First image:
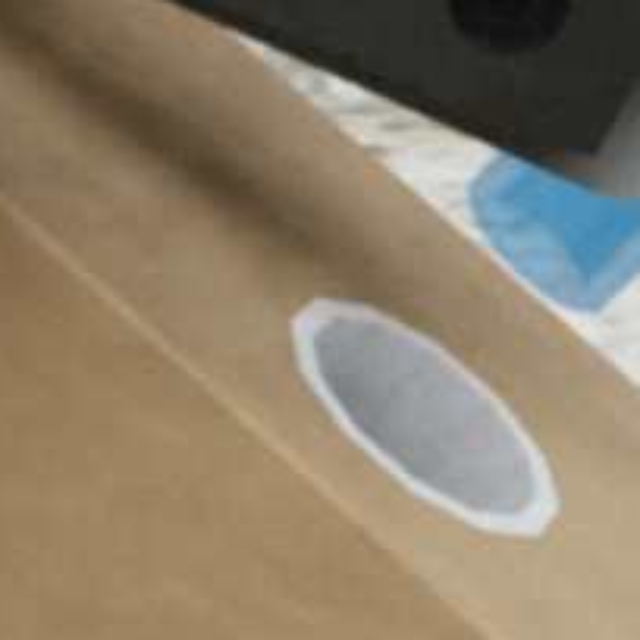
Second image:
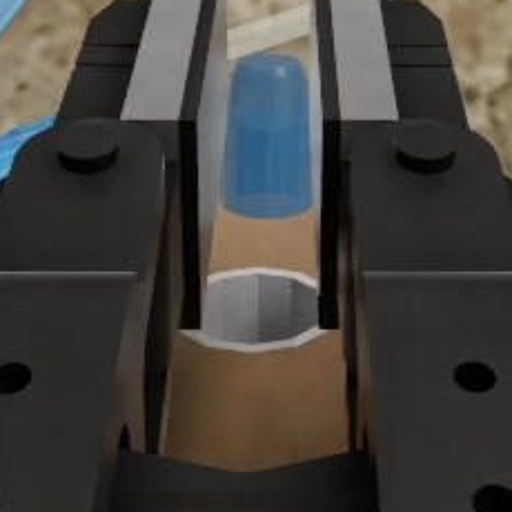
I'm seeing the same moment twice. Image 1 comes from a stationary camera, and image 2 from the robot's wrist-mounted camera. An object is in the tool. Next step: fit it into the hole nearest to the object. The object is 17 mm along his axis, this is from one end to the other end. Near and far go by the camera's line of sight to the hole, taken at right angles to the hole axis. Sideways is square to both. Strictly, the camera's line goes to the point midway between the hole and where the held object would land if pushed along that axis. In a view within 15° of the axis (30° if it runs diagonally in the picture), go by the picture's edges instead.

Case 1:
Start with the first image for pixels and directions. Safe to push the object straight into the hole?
No. Tilt the object's tail end 4 degrees to the left, pivoting on its leading end. Then guide it straight in.
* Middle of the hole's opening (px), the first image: [425, 414]
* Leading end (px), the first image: [533, 247]
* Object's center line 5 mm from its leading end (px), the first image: [589, 192]
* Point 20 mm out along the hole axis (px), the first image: [623, 183]
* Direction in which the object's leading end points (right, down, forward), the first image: [-0.61, 0.67, 0.41]
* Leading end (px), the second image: [267, 203]
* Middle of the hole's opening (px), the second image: [255, 307]
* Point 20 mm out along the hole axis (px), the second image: [253, 147]
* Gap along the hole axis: 13.9 mm
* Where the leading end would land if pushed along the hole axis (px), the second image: [268, 315]
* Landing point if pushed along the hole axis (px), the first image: [397, 408]

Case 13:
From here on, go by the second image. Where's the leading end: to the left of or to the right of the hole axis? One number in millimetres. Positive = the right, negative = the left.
1.6

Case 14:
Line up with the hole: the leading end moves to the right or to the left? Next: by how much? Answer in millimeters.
Left, 1.6 mm
